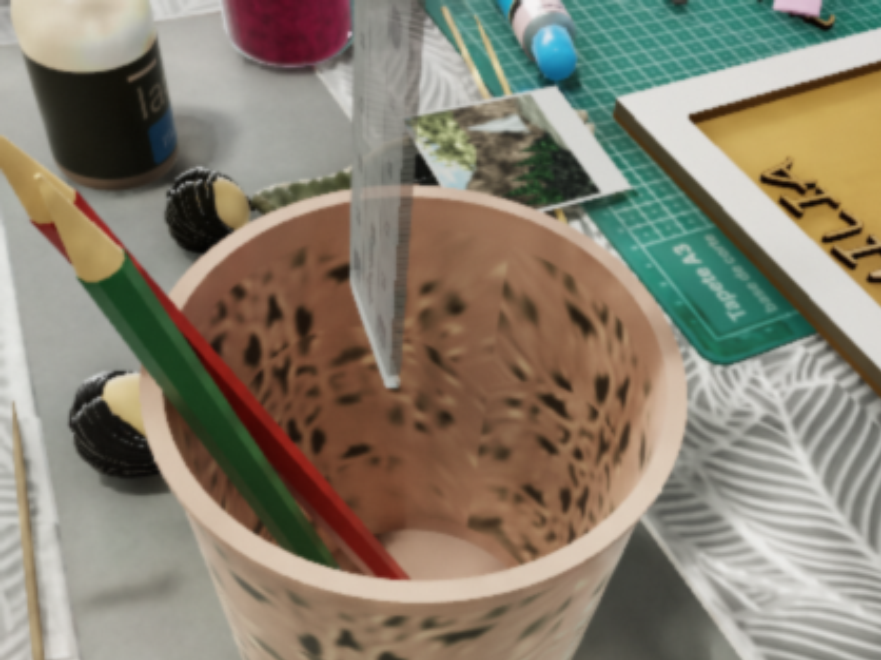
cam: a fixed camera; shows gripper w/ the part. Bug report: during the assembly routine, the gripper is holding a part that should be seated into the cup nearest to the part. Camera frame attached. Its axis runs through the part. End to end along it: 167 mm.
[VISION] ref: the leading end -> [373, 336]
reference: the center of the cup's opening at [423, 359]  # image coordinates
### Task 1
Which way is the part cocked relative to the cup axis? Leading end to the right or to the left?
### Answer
Left
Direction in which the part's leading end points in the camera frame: [-0.14, 0.70, 0.70]
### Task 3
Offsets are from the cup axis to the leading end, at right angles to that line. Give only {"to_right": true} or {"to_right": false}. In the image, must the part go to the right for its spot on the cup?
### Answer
{"to_right": true}
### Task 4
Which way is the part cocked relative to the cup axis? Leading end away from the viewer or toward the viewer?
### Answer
Toward
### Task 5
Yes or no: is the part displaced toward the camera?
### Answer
No
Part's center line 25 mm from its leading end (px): [377, 215]
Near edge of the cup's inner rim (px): [423, 581]
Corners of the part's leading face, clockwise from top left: [349, 285], [359, 284], [398, 392], [387, 393]
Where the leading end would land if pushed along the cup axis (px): [373, 344]
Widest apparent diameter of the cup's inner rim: 502 px
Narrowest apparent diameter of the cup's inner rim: 383 px
